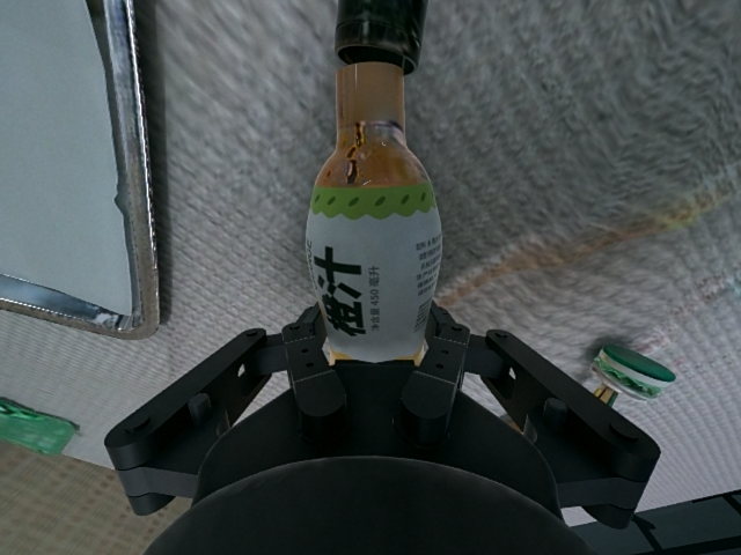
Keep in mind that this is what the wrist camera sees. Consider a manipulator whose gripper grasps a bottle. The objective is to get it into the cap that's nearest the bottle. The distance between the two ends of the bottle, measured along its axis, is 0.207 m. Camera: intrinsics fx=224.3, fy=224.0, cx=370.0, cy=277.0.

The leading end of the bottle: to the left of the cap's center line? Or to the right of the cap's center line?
Left

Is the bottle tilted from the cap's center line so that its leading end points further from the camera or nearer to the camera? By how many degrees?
Further, 2°

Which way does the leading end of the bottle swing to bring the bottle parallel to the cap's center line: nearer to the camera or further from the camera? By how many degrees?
Nearer, 2°

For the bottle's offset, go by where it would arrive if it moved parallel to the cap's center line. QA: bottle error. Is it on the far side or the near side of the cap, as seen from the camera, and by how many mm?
Far side, 2.1 mm

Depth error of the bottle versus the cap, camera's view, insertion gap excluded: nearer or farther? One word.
farther

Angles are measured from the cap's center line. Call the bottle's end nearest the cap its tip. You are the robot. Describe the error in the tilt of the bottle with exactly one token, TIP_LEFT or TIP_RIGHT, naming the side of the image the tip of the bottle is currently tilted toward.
TIP_LEFT

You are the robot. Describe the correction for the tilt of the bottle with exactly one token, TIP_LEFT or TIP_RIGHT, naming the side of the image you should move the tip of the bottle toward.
TIP_RIGHT
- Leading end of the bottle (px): [369, 75]
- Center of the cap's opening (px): [376, 62]
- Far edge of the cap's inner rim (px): [374, 74]
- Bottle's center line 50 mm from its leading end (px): [372, 207]
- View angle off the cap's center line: 76°
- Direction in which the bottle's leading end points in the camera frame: [-0.03, -0.89, -0.46]
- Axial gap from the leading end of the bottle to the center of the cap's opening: 3.3 mm
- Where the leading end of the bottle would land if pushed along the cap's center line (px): [370, 63]
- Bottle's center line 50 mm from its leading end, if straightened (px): [355, 206]
